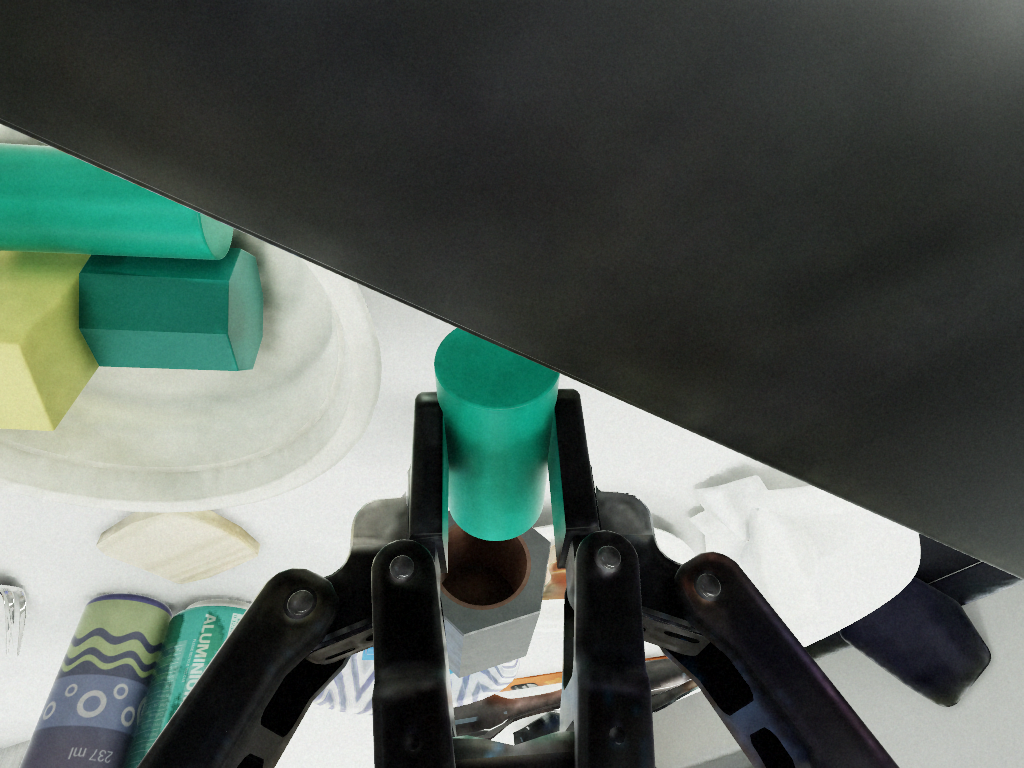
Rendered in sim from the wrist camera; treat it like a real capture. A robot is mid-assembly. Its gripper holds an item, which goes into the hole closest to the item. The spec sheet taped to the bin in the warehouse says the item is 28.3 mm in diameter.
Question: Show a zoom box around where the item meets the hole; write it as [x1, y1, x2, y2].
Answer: [200, 270, 610, 680]
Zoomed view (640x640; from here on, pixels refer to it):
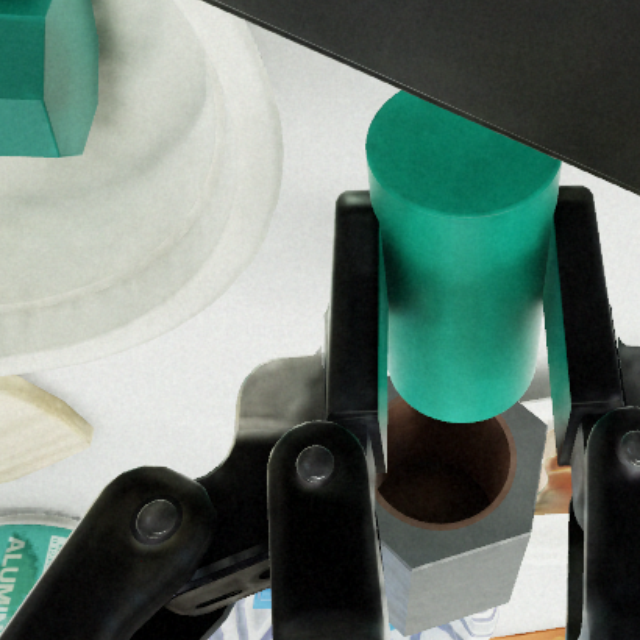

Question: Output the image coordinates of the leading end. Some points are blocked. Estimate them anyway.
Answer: (461, 355)

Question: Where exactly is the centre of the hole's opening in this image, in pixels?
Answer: (439, 454)

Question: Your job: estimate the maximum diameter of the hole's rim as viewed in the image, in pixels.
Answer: 143 px

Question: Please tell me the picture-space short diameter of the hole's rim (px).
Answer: 131 px

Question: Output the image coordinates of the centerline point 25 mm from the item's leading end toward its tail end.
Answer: (462, 278)

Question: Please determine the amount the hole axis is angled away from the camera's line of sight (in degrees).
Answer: 27°

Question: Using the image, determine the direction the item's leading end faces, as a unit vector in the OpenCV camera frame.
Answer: [-0.03, 0.65, 0.76]

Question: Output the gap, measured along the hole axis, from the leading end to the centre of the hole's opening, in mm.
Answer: 36 mm

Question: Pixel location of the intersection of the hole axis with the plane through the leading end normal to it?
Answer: (451, 364)

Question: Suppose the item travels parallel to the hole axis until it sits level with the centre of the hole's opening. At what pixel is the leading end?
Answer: (448, 445)

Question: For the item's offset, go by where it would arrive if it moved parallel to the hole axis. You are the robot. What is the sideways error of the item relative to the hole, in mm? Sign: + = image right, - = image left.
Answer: +2 mm

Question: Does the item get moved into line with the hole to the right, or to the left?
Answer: left

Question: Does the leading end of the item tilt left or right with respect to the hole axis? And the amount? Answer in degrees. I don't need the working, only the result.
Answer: Right, 4°

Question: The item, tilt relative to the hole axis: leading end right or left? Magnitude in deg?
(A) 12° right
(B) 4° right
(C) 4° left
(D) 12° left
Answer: B

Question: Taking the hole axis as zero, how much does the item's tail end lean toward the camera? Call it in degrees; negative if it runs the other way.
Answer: 2

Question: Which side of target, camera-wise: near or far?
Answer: Far.

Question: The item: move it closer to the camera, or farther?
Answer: Closer
